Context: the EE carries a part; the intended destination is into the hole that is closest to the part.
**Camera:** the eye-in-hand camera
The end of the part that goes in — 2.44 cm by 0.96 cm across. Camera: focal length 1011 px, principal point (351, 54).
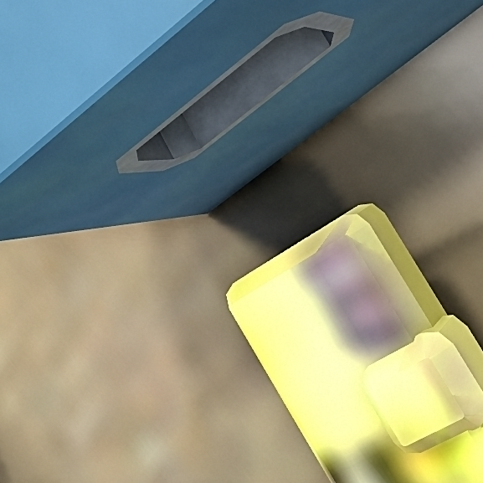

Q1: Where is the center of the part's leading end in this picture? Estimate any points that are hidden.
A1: (295, 244)
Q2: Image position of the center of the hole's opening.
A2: (235, 97)
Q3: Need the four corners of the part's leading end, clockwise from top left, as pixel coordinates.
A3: (215, 294), (246, 274), (375, 194), (350, 210)
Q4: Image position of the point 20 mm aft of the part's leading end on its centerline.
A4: (376, 379)
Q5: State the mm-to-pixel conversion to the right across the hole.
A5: 8.0
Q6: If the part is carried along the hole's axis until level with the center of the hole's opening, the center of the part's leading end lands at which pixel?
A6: (231, 130)
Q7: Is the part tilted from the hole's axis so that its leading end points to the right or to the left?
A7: left
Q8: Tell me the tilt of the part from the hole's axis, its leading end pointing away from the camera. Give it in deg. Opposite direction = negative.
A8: -11
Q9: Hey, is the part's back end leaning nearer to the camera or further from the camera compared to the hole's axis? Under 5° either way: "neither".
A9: further
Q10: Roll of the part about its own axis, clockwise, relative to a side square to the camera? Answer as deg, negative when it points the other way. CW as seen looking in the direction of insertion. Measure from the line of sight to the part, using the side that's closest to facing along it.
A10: -31
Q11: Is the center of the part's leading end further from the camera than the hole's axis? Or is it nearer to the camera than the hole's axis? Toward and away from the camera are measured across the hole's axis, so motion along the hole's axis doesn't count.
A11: further
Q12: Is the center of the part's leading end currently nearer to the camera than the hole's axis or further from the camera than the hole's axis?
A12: further
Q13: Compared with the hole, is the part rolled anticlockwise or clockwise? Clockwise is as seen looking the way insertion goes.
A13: anticlockwise
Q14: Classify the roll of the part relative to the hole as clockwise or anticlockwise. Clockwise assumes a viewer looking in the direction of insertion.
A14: anticlockwise
